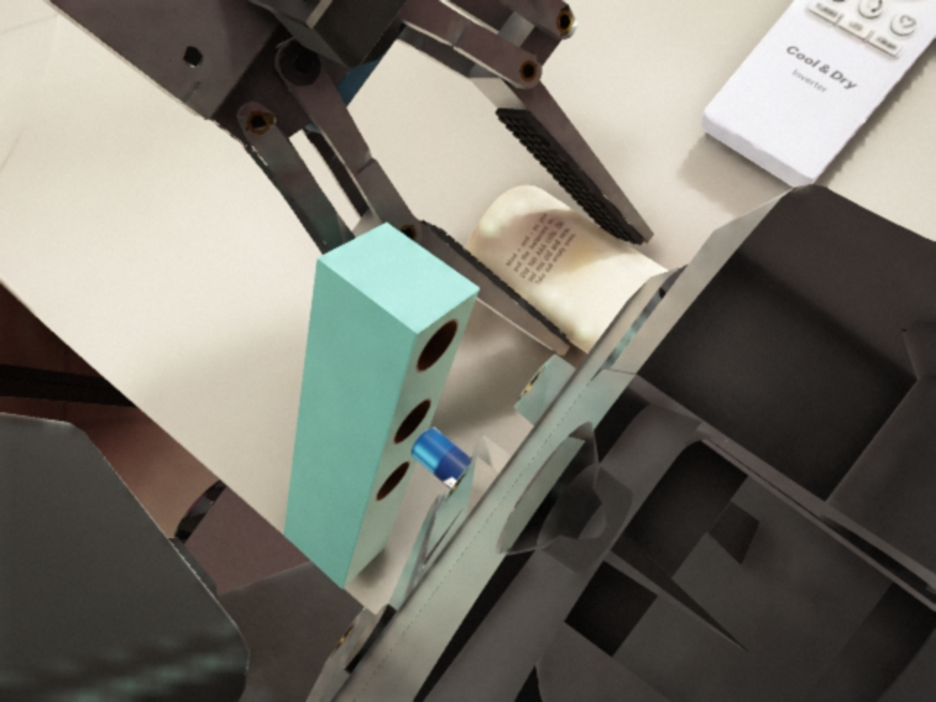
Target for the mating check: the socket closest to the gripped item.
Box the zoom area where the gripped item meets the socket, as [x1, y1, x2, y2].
[350, 350, 510, 510]
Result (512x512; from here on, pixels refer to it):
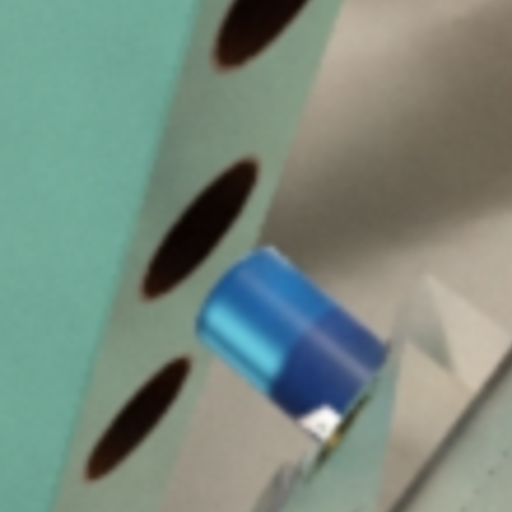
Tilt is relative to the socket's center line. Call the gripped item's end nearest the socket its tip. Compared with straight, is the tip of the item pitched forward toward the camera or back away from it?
The tip is pitched back away from the camera.
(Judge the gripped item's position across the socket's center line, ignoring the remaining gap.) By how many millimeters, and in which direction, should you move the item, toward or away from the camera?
7.1 mm away from the camera
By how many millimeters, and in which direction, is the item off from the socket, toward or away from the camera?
7.1 mm toward the camera
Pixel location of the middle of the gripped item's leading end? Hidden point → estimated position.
(230, 290)
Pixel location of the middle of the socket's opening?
(201, 229)
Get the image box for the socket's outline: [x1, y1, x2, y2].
[143, 160, 256, 297]
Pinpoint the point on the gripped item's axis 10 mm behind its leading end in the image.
(314, 359)
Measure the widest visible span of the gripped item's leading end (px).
116 px
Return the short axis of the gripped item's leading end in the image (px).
37 px
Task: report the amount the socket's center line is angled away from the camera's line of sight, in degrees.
74.3 degrees
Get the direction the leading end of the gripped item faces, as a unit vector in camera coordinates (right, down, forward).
[-0.75, -0.56, 0.35]
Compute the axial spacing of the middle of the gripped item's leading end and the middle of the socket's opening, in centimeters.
0.77 cm
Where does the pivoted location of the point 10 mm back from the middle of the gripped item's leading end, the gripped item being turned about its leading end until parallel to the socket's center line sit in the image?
(317, 359)
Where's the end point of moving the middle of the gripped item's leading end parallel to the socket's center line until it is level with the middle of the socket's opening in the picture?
(166, 237)
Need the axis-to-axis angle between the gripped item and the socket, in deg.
4.6 degrees
